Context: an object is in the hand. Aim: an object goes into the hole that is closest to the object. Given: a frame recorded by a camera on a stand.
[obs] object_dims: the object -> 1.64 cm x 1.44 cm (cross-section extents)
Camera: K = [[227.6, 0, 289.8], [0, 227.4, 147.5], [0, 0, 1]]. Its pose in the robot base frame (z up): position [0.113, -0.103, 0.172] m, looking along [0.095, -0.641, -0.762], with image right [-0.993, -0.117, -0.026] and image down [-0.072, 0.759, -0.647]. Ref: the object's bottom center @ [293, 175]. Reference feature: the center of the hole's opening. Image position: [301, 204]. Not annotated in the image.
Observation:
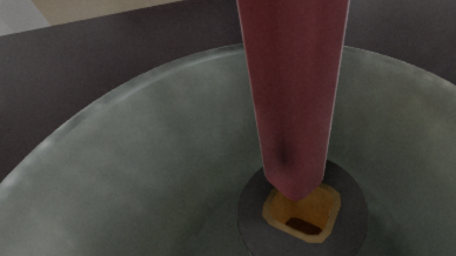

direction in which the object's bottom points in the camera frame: [0.02, 0.69, 0.72]
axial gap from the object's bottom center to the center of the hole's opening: 9.9 mm
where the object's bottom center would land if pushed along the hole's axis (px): [294, 190]
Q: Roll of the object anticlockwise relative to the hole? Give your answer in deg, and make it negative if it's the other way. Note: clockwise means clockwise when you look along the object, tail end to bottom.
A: -20
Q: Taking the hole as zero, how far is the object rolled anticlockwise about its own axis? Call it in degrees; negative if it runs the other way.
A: -20
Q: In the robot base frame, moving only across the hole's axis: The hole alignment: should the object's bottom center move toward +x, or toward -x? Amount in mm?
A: 3.2 mm -x
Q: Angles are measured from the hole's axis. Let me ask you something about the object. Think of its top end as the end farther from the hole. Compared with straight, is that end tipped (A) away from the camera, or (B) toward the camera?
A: A
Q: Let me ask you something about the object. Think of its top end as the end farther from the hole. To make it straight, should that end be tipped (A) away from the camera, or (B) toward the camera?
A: B
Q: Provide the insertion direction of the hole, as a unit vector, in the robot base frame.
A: [0.00, 0.00, -1.00]
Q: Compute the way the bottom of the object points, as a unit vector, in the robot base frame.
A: [0.00, 0.06, -1.00]
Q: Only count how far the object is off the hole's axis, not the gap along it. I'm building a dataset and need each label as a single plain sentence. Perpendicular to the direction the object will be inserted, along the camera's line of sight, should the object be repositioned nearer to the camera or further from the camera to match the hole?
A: It should be repositioned nearer to the camera.
